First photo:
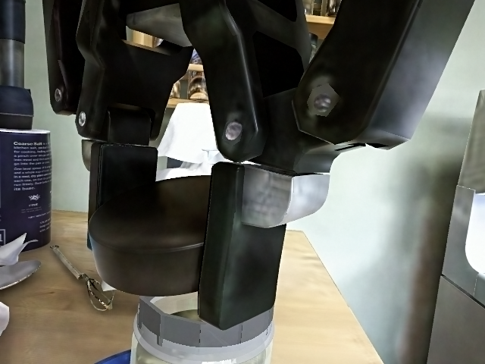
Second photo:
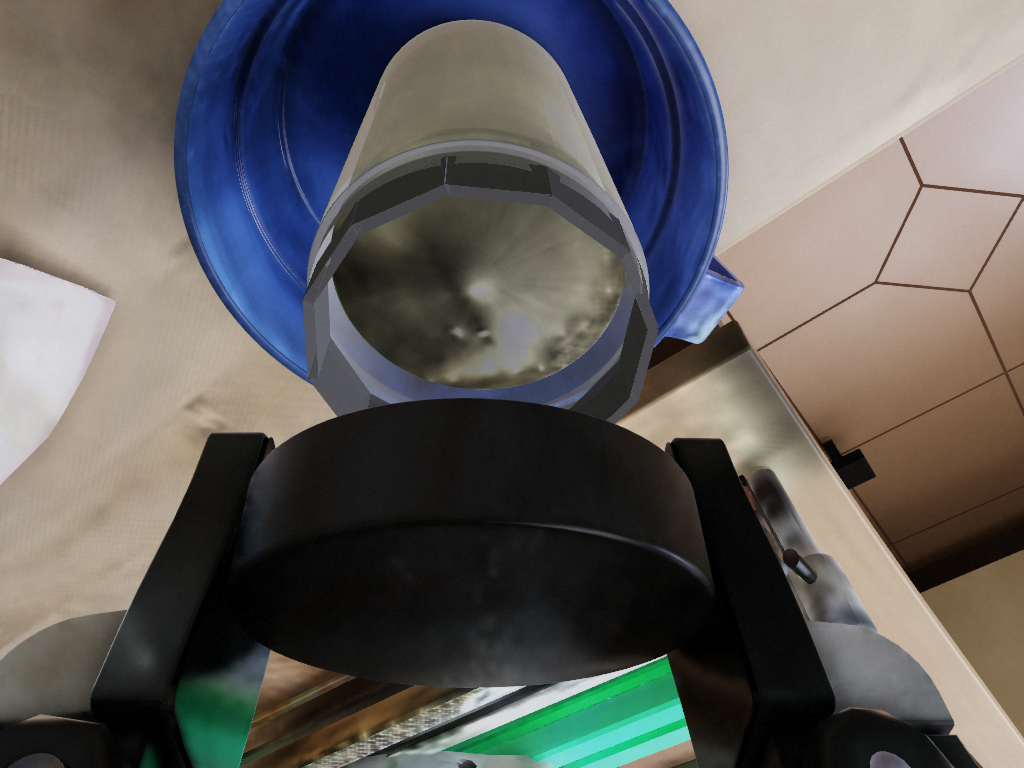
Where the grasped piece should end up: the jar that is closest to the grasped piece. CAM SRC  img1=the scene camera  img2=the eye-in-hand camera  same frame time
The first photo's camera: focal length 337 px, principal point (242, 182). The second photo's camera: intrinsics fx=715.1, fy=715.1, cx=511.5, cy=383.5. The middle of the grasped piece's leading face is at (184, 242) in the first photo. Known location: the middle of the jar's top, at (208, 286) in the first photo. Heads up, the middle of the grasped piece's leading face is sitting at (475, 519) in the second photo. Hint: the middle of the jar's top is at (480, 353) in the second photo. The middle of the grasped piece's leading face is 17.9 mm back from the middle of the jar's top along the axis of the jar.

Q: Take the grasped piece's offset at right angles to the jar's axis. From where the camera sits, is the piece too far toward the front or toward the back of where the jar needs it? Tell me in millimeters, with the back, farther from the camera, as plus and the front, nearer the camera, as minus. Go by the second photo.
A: +11.9 mm
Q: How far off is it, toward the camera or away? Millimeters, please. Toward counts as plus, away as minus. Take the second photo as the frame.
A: -11.9 mm
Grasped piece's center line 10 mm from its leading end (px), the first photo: (179, 212)
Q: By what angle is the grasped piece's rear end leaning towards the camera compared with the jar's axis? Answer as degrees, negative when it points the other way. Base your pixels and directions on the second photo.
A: -15
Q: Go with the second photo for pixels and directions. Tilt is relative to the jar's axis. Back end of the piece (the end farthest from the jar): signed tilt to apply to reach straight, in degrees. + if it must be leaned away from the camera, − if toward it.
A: -15°
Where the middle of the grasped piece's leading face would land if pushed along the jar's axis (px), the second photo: (476, 423)
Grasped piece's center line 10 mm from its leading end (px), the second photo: (475, 600)
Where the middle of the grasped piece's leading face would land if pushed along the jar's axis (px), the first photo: (180, 296)
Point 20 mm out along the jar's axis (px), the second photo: (480, 458)
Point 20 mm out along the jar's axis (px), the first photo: (213, 229)
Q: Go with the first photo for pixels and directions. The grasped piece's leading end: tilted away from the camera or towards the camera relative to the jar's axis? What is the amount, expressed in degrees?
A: 11 degrees away
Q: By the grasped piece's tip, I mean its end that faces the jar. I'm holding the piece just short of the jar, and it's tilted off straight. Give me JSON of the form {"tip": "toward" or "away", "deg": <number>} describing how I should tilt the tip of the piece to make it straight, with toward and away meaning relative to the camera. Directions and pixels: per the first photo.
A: {"tip": "toward", "deg": 11}
